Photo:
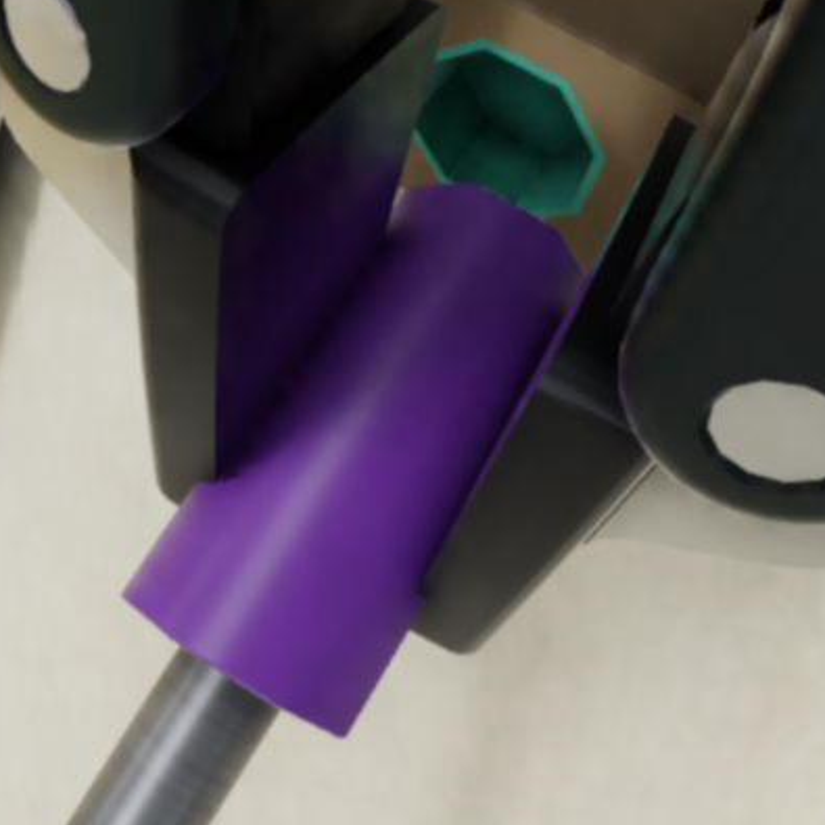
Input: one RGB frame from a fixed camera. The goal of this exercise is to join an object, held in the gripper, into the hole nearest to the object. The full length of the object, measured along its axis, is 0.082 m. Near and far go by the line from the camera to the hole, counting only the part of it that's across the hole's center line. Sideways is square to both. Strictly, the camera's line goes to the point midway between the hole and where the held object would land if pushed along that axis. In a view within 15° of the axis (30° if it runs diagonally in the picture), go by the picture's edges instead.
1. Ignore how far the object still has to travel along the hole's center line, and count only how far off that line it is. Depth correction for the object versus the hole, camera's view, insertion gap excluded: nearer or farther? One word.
farther
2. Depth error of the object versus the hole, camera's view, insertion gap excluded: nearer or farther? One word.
nearer
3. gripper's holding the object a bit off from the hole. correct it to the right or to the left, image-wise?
to the left
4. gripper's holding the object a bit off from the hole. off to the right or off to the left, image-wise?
to the right
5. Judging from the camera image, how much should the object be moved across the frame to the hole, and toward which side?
5.9 mm toward the left
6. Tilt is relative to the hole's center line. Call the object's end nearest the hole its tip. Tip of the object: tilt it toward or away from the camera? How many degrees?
Away, 8°
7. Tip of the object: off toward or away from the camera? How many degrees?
Toward, 8°
